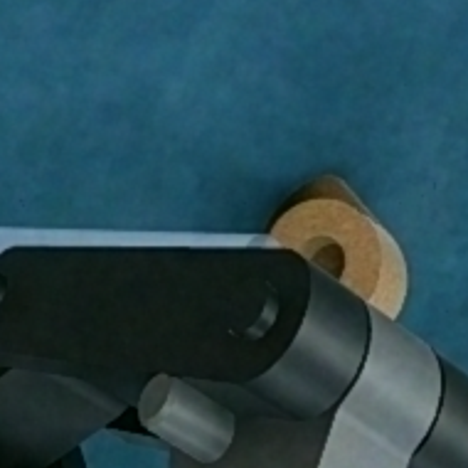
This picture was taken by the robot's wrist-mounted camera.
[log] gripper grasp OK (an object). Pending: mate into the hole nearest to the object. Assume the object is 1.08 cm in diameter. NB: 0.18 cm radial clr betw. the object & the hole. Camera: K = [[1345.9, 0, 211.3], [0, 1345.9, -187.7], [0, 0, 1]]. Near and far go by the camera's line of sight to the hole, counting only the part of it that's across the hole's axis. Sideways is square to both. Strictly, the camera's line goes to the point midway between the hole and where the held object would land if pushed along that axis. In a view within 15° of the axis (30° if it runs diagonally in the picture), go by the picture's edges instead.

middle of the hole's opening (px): (320, 261)
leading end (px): (263, 256)
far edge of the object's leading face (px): (245, 246)
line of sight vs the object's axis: 20°
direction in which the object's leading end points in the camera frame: [0.38, 0.29, 0.88]
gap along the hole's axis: 33.9 mm
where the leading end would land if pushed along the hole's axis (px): (304, 280)
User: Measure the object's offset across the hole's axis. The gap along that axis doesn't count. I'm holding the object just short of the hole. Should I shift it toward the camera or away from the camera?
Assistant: I should shift it toward the camera.
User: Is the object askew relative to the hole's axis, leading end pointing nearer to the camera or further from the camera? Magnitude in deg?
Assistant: Can't tell exactly from this view: probably between 32° nearer and 10° further. A closer look or another angle would help.
